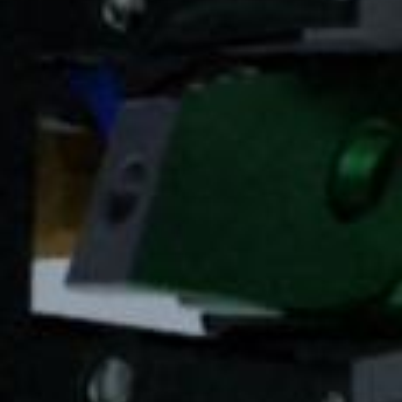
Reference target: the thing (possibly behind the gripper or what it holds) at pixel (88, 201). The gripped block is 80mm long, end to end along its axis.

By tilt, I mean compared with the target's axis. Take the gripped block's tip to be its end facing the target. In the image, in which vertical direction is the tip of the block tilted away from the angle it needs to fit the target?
Down
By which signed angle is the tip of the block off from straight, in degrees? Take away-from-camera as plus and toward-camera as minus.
+18°
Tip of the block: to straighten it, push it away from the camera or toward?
Toward
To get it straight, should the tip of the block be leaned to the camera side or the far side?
Lean it 18° to the camera side.
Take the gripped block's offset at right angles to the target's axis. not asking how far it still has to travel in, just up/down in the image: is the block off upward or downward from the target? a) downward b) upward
b
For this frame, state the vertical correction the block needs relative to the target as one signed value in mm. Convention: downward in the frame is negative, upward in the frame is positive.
-1.9 mm
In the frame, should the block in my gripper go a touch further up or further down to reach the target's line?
down
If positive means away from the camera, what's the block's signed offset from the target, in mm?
+5.4 mm
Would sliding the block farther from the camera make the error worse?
Yes
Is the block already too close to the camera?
No
